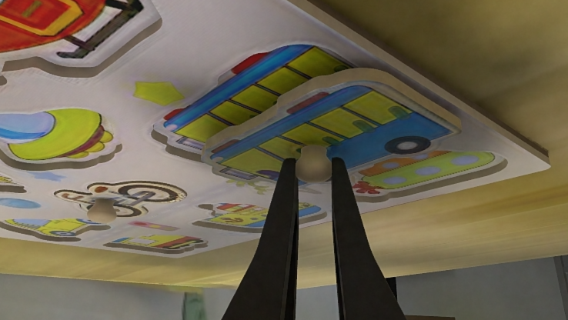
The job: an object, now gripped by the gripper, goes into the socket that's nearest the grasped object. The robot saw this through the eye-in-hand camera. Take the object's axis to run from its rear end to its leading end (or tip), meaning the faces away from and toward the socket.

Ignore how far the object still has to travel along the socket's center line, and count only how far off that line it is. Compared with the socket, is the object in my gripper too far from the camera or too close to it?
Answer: It's too far from the camera.

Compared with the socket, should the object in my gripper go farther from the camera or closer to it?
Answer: It should go closer to the camera.

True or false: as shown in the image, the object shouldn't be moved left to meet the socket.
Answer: False

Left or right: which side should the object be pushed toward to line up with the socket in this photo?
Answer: left

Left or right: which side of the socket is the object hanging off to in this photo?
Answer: right
